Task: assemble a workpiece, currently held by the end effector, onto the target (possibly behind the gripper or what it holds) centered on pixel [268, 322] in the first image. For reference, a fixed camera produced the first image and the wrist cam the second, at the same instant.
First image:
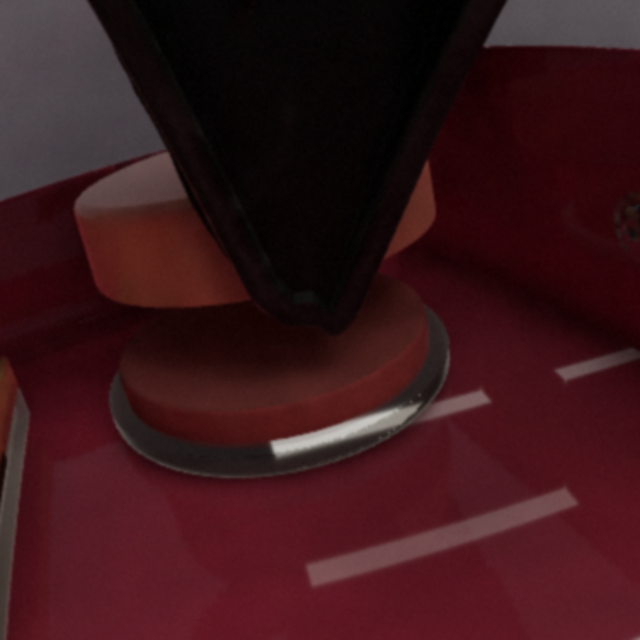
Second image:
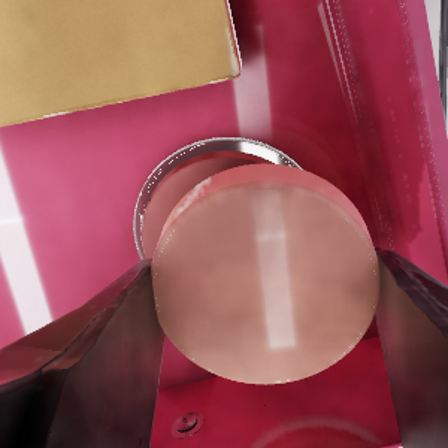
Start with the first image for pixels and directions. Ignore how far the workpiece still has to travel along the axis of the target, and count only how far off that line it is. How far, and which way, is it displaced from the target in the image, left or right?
2.0 mm right
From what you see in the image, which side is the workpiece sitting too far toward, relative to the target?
The right
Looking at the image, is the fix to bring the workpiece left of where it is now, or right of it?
The fix is to bring it left.
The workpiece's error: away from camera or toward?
Away from the camera.
